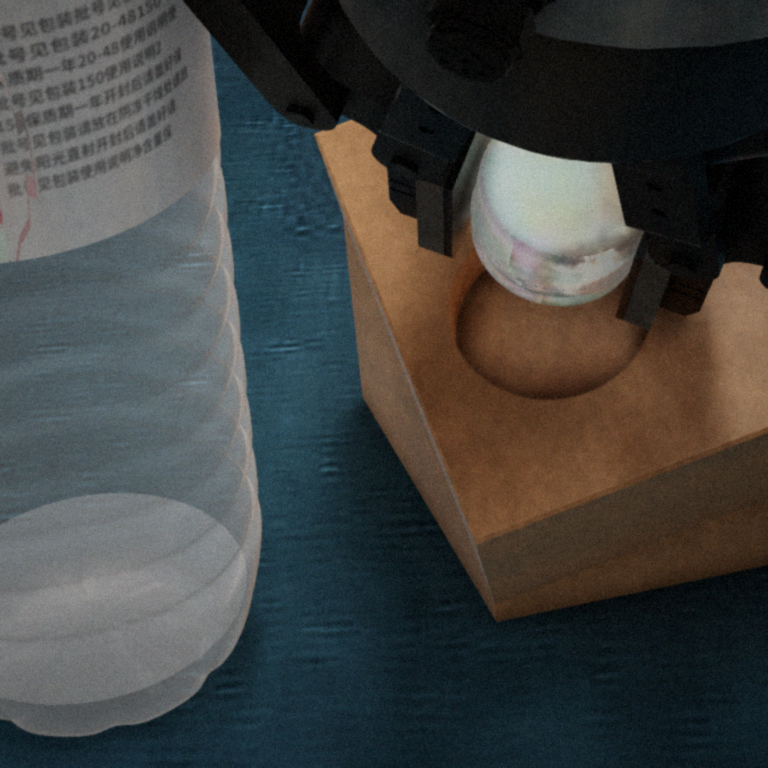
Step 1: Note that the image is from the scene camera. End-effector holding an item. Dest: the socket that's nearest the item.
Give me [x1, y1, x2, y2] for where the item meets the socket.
[330, 80, 730, 480]
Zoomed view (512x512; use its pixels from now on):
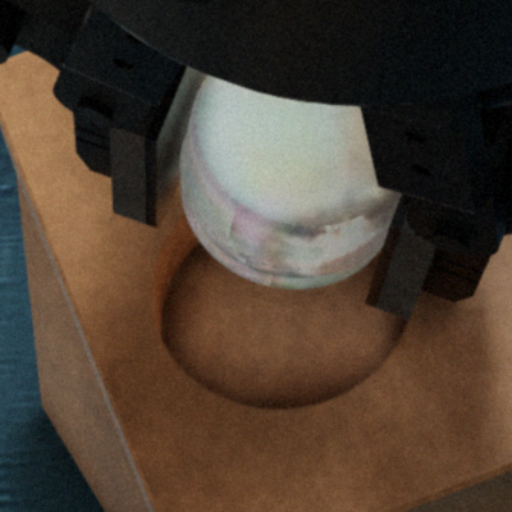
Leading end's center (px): (289, 189)
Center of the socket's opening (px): (281, 287)
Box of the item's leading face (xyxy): [179, 91, 398, 290]
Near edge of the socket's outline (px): (301, 407)
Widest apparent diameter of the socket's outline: 262 px
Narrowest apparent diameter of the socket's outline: 236 px
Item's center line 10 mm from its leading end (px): (297, 156)
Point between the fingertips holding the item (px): (288, 190)
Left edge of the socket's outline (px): (150, 310)
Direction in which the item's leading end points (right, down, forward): [-0.04, 0.39, 0.92]
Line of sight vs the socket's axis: 26°
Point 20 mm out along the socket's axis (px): (269, 224)
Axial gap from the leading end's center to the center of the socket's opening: 14 mm
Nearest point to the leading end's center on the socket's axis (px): (273, 244)
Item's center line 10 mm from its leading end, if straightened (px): (283, 155)
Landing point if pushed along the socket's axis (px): (296, 234)
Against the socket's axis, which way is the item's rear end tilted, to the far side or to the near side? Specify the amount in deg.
3° to the near side
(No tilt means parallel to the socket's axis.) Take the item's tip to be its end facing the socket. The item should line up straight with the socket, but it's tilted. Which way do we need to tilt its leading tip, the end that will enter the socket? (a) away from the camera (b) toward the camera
b
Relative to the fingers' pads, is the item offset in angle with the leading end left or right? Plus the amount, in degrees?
1° left
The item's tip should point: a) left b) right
b
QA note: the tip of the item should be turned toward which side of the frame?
Right
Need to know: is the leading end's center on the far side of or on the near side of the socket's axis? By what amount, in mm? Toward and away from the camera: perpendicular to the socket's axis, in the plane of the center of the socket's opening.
8 mm to the far side
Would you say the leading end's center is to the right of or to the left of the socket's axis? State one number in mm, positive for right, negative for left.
3
